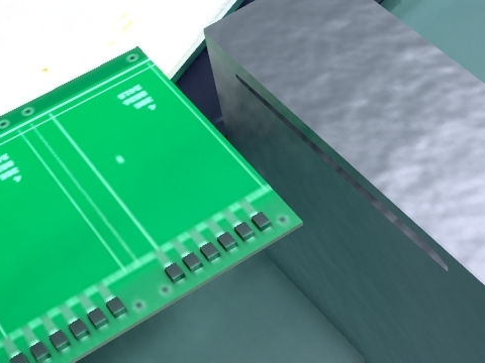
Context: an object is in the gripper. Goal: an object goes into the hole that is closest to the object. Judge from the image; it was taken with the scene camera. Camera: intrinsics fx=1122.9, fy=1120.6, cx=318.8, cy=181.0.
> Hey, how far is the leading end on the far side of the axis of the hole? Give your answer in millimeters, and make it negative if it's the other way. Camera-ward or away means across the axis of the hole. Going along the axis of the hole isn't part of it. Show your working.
Leading end at (213, 127), hole at (332, 164)
Gap along the axis ≈ 11.0 mm
Pushed straight in, it lands at (249, 107)
Its miss has a component of 41.6 px farther from the camera
Scale that way ≈ 1.38 px/mm
Offset = 41.6 / 1.38 = 30.1 mm
Answer: 30.1

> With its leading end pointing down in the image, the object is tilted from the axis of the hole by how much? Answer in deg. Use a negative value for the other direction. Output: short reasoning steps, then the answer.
Leading end at (213, 127)
50 mm back along its center line: (37, 224)
If it were straight, that would be at (40, 229)
The difference has a component of 5.6 px up in the image
At about 4.19 px/mm, that's 5.6 / 4.19 = 1.3 mm
Its rear end leans asin(1.3 / 50) = 1° that way, so its leading end points down in the image
Answer: 1

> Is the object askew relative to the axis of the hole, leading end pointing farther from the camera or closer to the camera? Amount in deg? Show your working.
If it were straight, the object would be seen about 73° from end-on
It's seen about 74° from end-on
Its rear end leans 74 - 73 = 1° farther from the camera, so its leading end points closer to the camera
Answer: Closer, 1°
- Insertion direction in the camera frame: [0.80, -0.50, 0.34]
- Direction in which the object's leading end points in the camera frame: [0.81, -0.48, 0.32]
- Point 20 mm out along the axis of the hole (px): (263, 208)
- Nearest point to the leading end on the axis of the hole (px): (294, 188)
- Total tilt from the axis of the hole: 2°
